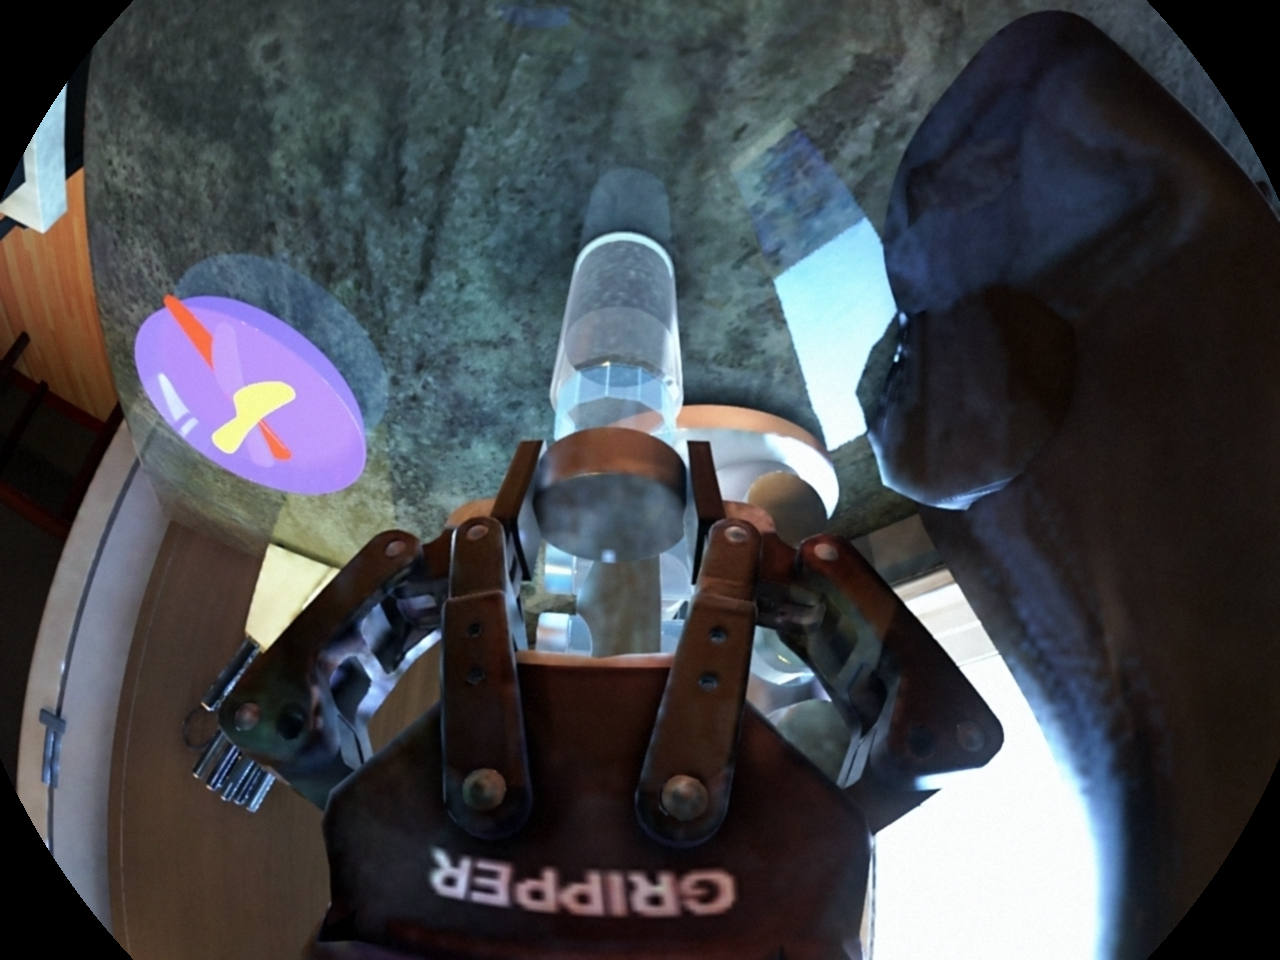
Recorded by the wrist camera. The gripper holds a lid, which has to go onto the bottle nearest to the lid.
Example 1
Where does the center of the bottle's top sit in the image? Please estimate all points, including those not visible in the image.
[614, 435]
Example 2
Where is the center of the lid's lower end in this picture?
[612, 478]
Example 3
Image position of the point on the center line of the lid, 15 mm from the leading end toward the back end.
[610, 523]
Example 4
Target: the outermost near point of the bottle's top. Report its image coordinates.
[616, 393]
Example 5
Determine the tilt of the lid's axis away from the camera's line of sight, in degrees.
51°
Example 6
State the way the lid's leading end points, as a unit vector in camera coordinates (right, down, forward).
[0.00, -0.78, 0.63]
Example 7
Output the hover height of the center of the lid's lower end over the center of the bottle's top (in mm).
15.3 mm
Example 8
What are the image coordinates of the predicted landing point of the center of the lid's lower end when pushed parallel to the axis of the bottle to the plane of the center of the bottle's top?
[614, 436]
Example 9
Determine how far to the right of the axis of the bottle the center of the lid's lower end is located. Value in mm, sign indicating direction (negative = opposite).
0.1
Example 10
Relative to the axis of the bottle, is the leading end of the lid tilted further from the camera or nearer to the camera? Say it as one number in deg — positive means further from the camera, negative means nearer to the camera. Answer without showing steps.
6
